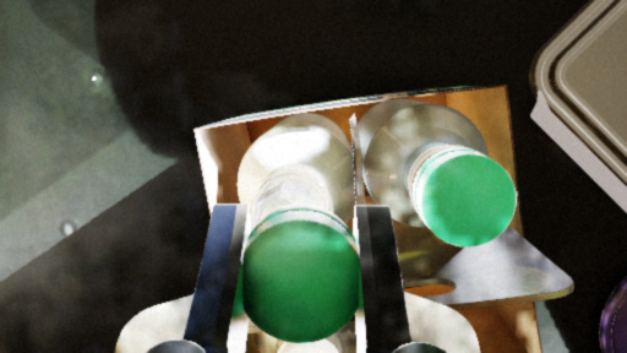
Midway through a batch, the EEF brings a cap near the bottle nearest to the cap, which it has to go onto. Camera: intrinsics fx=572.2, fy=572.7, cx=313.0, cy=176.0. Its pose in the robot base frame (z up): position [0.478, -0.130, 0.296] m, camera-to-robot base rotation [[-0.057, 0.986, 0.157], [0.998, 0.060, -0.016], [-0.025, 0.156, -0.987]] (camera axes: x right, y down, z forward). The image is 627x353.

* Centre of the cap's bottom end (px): [301, 258]
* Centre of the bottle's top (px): [287, 226]
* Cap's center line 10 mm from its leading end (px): [301, 272]
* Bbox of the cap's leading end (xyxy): [246, 203, 357, 311]
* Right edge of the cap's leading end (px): [357, 258]
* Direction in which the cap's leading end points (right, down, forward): [0.00, -0.15, 0.99]
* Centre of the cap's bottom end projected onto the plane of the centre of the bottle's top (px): [306, 227]
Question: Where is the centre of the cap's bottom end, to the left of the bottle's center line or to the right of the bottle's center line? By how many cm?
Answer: Right, 0.52 cm
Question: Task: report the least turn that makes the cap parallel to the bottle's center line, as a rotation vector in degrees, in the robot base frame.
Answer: [2, 1, 0]
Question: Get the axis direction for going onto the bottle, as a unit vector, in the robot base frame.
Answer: [0.00, 0.00, -1.00]
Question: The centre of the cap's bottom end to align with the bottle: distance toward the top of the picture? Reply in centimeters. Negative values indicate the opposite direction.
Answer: 0.04
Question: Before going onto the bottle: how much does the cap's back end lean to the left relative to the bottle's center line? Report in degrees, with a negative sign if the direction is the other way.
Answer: -2
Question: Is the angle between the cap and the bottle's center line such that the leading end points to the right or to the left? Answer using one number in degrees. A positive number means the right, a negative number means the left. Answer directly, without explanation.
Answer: -2
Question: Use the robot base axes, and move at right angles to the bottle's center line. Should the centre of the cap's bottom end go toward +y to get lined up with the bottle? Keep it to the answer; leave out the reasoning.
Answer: No
